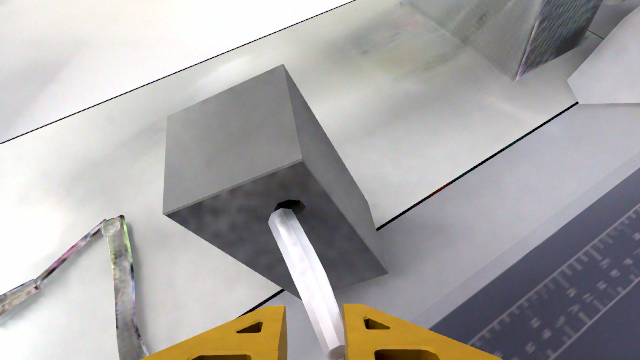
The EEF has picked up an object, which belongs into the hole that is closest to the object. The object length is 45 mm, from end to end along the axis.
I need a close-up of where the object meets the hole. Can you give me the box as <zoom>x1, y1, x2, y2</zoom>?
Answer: <zoom>200, 140, 400, 340</zoom>
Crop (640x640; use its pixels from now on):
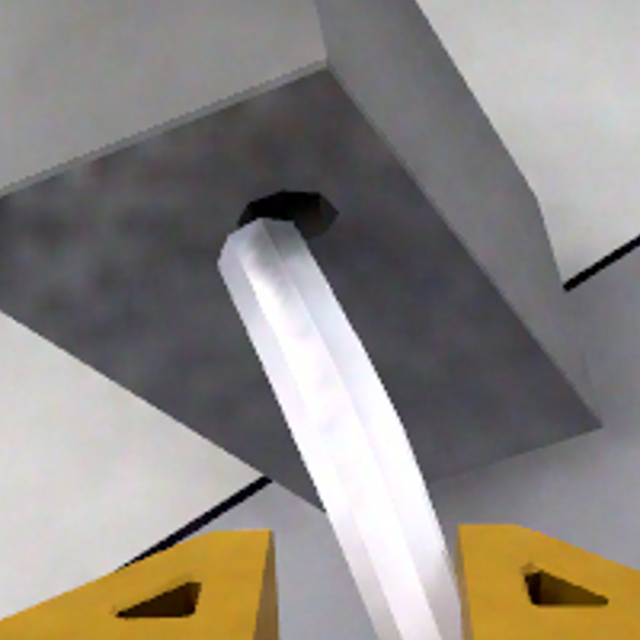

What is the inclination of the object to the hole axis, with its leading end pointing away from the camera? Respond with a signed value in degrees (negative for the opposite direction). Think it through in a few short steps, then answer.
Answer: If it were straight, the object would be seen about 60° from end-on
It's seen about 41° from end-on
Its back end leans 60 - 41 = 19° nearer to the camera, so its leading end points further from the camera
Answer: 19

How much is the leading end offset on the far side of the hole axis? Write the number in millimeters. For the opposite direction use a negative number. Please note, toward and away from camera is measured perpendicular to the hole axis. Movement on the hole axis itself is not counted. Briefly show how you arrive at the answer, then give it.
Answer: Leading end at (262, 254), hole at (288, 218)
Gap along the axis ≈ 3.4 mm
Pushed straight in, it lands at (258, 223)
Its miss has a component of 0.1 px further from the camera
Scale that way ≈ 5.65 px/mm
Offset = 0.1 / 5.65 = 0.0 mm
Answer: 0.0

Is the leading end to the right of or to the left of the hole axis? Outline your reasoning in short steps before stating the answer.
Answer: Leading end at (262, 254), hole at (288, 218)
Gap along the axis ≈ 3.4 mm
Pushed straight in, it lands at (258, 223)
Its miss has a component of 30.4 px to the left
Scale that way ≈ 10.83 px/mm
Offset = 30.4 / 10.83 = 2.8 mm
Answer: Left

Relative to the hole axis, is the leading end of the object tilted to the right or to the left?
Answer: Left
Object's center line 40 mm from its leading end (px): (431, 607)
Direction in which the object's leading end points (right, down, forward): [-0.36, -0.52, 0.78]
